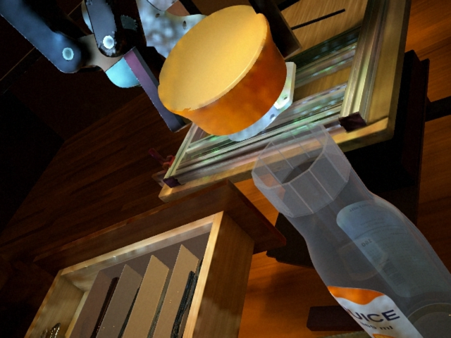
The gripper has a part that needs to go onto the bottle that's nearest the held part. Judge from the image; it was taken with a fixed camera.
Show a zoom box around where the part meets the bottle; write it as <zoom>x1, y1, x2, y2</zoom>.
<zoom>150, 20, 360, 230</zoom>
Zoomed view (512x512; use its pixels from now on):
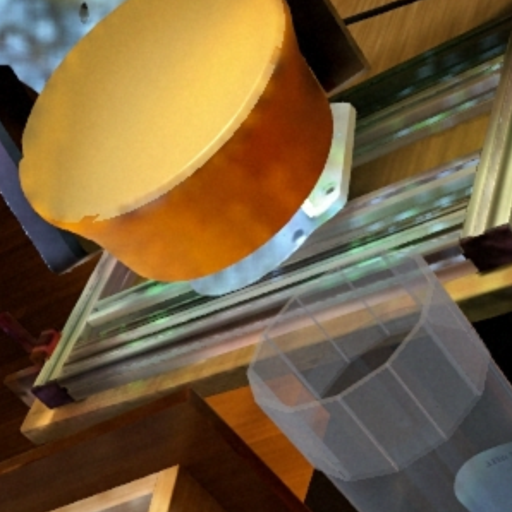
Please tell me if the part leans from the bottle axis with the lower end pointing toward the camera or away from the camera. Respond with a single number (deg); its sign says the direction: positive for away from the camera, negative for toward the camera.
15.0
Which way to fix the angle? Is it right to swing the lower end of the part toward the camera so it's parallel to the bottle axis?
yes
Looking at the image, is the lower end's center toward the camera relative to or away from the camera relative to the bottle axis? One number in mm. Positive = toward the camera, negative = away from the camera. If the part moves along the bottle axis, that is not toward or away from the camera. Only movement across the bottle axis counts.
-3
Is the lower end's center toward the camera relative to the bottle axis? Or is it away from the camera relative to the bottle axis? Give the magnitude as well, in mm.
away, 3 mm
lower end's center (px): (218, 174)
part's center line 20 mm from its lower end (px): (152, 99)
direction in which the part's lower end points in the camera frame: [0.56, 0.49, 0.67]
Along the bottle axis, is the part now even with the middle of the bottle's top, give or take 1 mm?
no
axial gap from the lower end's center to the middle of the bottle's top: 37 mm
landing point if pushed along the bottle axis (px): (333, 317)
